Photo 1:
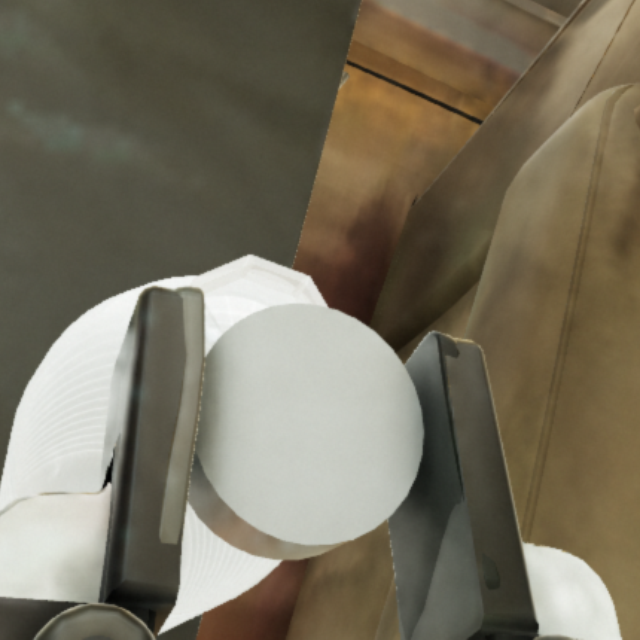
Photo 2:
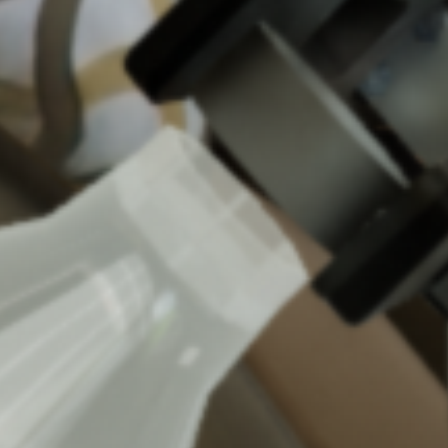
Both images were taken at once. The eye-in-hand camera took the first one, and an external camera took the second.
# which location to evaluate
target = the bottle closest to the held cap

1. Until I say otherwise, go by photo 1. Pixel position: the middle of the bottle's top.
(260, 333)
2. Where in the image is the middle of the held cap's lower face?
(283, 441)
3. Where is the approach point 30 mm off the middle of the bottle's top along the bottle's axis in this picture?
(332, 241)
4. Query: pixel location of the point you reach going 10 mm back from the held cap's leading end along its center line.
(306, 421)
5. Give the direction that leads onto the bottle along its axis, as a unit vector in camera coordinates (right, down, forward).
[-0.34, 0.46, 0.82]
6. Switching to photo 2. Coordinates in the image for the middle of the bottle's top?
(238, 201)
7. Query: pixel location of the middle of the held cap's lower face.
(266, 172)
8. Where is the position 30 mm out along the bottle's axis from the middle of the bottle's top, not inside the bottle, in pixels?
(424, 25)
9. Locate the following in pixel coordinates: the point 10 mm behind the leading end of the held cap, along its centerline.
(325, 117)
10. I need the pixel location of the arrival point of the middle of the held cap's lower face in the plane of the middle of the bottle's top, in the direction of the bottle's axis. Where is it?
(250, 187)
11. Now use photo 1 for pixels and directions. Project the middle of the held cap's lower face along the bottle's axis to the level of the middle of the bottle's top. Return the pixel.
(277, 447)
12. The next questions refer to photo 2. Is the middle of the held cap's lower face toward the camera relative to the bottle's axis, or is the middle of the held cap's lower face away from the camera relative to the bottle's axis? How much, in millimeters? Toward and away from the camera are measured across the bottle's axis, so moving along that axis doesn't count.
Away, 16.1 mm
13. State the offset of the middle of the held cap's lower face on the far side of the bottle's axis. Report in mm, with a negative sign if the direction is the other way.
16.1
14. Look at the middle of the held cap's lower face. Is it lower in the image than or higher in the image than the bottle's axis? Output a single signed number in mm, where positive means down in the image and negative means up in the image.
-0.2
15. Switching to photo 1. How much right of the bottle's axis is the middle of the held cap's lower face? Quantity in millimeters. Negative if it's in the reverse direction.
2.9
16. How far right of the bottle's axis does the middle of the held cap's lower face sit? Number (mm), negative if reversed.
2.9
